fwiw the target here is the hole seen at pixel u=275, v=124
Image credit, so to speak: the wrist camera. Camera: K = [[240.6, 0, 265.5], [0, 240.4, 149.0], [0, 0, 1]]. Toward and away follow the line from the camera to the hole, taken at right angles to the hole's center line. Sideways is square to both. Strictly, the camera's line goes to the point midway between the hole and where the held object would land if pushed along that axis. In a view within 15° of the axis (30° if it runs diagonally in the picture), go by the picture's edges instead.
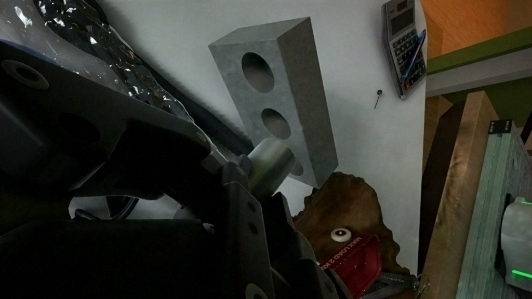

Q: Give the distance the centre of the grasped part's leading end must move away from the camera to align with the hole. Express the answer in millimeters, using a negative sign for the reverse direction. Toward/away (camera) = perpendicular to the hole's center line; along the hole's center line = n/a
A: +18
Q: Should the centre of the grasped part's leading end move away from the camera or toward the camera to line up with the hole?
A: Away
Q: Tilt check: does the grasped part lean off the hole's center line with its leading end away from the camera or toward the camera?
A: Away
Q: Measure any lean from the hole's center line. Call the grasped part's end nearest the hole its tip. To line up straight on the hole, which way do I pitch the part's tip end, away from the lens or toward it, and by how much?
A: Toward the lens, 4°
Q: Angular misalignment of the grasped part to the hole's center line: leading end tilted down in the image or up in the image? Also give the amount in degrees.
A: 3 deg up
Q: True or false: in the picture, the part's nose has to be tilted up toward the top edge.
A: False
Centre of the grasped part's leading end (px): (278, 153)
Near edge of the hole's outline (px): (282, 116)
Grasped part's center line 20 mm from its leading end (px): (260, 174)
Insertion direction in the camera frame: [0.65, -0.62, 0.44]
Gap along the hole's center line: 25 mm
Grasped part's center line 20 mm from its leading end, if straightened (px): (258, 173)
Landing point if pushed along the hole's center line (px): (300, 131)
